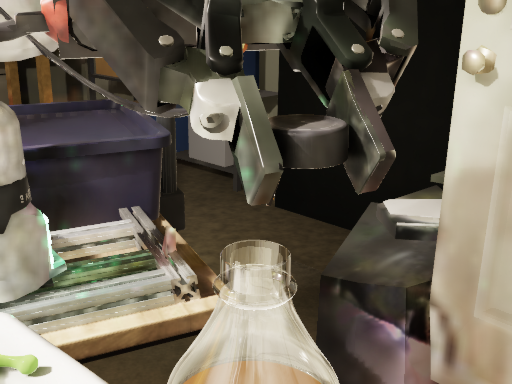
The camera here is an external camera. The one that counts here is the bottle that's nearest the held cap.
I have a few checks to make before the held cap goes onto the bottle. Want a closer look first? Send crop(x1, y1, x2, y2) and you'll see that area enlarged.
crop(170, 70, 410, 310)
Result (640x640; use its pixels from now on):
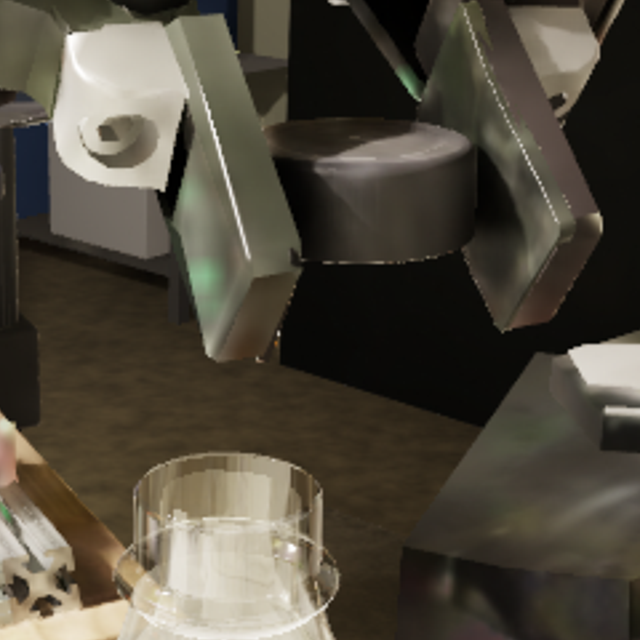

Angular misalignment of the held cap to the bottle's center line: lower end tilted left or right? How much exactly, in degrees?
Right, 1°

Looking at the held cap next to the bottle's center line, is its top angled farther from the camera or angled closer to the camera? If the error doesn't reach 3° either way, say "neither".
neither

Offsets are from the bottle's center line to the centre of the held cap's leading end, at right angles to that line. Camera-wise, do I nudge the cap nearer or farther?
nearer

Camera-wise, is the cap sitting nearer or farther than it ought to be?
farther

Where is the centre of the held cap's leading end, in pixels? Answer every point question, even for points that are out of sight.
[353, 230]

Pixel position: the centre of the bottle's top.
[228, 486]

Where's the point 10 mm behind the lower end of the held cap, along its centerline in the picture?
[355, 152]

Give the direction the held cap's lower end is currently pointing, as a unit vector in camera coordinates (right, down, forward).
[0.00, 0.95, 0.32]

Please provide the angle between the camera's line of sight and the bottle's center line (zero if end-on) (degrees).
66°

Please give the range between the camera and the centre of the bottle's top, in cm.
20.5 cm

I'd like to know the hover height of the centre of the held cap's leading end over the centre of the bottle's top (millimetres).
32.7 mm

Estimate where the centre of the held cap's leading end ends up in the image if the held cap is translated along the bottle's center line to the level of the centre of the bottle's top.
[343, 470]

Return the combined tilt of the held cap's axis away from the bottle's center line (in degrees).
1°
